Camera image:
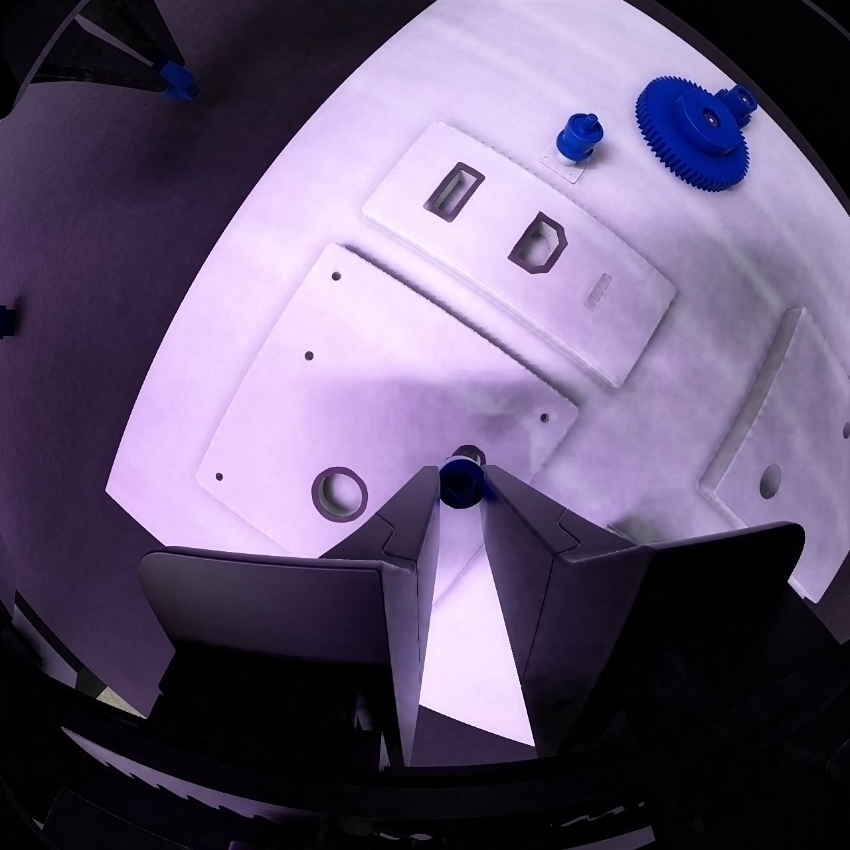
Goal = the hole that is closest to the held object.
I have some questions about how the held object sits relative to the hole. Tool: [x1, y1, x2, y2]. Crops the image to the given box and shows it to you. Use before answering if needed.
[410, 420, 510, 520]
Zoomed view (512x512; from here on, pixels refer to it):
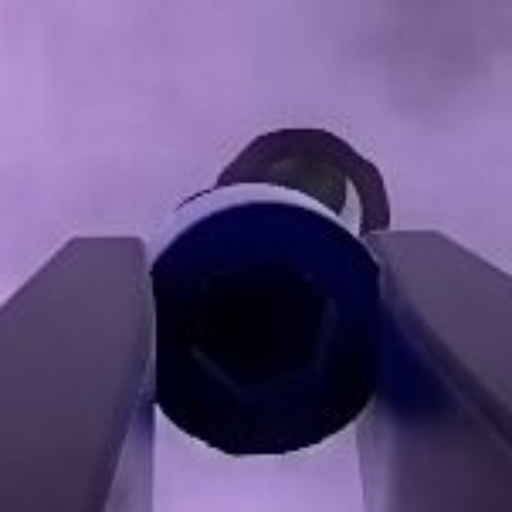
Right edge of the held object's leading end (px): (290, 251)
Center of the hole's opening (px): (300, 218)
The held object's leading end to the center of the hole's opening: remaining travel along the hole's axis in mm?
Hard to tell from nearly end-on: probably 12 to 27 mm. A look from the side would settle it.
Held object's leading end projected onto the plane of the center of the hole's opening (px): (213, 197)
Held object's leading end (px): (224, 251)
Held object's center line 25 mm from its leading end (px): (259, 320)
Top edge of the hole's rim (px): (301, 156)
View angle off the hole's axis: 14.3 degrees
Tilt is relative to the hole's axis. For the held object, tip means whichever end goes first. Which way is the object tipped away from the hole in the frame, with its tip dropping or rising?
dropping
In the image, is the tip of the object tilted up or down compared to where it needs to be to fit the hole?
down
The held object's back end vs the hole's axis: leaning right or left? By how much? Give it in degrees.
Right, 1.1 degrees
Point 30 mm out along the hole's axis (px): (346, 342)
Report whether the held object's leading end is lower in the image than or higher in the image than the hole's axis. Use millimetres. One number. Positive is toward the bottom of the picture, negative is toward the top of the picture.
-1.5
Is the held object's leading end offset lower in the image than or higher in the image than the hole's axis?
Higher
